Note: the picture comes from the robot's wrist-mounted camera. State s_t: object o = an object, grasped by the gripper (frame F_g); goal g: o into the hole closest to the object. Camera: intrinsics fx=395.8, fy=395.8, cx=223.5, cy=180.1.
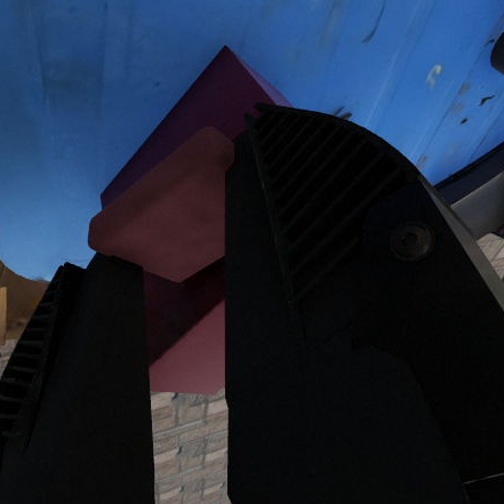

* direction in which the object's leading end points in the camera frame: [0.66, 0.44, 0.61]

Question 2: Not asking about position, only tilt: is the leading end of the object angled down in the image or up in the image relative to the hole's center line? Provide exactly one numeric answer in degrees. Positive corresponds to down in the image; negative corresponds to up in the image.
4

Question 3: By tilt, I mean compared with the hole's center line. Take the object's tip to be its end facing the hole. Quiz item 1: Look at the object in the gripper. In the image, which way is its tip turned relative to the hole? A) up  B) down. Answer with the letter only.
B
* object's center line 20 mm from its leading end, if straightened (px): (187, 218)
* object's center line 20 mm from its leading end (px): (188, 214)

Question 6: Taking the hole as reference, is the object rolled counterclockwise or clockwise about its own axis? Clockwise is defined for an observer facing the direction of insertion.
clockwise

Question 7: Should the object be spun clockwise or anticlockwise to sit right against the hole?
anticlockwise

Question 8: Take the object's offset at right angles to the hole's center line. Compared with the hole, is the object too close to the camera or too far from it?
Too close
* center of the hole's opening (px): (233, 229)
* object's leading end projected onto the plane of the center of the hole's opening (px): (244, 243)
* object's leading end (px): (232, 238)
